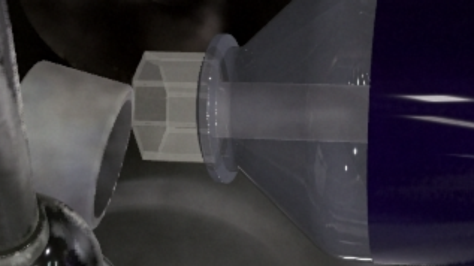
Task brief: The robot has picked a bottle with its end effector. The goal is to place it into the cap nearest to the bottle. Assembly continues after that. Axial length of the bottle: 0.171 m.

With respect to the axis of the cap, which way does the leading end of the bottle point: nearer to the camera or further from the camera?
Further
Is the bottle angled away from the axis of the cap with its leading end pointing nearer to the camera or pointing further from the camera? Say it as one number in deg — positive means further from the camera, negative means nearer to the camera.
14
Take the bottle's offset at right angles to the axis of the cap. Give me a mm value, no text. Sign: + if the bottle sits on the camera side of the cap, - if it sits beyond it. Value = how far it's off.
-3.8
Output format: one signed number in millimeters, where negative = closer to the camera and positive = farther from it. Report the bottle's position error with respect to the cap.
3.8
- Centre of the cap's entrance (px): [113, 159]
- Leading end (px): [151, 107]
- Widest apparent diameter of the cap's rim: 124 px
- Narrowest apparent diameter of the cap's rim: 20 px
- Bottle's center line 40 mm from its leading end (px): [392, 115]
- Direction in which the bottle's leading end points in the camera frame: [-0.99, -0.06, 0.14]
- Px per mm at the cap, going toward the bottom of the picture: 6.2
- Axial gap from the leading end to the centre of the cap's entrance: 3.2 mm
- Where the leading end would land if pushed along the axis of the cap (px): [132, 102]
